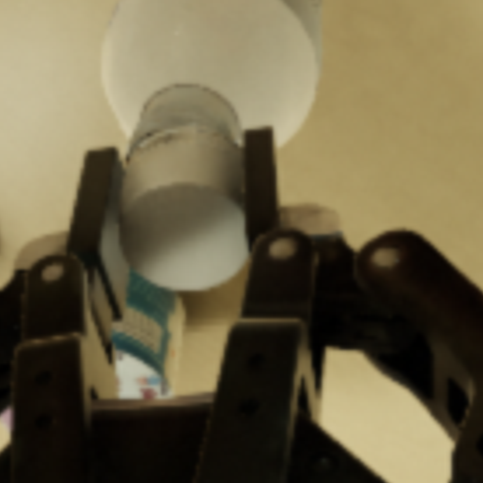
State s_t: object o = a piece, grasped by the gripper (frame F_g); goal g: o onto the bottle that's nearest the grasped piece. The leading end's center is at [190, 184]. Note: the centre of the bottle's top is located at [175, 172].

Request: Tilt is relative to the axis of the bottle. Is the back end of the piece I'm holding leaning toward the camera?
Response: Yes.

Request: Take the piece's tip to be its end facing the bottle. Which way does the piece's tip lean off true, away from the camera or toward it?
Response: Away
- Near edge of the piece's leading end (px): [208, 127]
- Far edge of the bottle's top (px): [163, 211]
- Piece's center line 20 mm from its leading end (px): [185, 231]
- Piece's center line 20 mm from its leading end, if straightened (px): [175, 235]
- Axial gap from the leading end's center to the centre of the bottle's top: 0.003 m
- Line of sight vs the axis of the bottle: 36 degrees
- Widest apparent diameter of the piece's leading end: 136 px
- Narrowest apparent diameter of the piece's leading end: 114 px
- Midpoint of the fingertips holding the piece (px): [187, 170]
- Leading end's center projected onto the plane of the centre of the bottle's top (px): [193, 177]
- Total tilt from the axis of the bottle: 7 degrees
